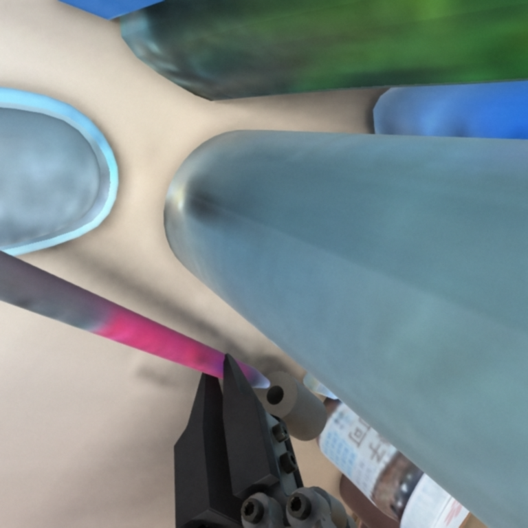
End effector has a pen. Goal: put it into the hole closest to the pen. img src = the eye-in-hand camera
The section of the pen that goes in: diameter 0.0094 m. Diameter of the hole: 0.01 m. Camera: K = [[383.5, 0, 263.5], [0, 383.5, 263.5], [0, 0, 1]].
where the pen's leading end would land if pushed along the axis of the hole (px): [277, 391]
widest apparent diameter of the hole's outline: 20 px
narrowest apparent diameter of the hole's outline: 16 px
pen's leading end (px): [266, 383]
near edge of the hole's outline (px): [281, 399]
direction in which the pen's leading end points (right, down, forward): [0.42, 0.42, 0.80]

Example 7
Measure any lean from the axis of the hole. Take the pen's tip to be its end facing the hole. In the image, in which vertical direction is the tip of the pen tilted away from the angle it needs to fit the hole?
Up

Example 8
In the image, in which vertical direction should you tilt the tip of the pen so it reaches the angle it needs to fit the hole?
Down
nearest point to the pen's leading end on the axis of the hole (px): [264, 387]
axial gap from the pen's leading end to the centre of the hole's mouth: 11.7 mm
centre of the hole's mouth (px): [275, 395]
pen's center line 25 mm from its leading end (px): [243, 374]

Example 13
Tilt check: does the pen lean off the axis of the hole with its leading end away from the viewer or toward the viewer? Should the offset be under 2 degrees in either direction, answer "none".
away
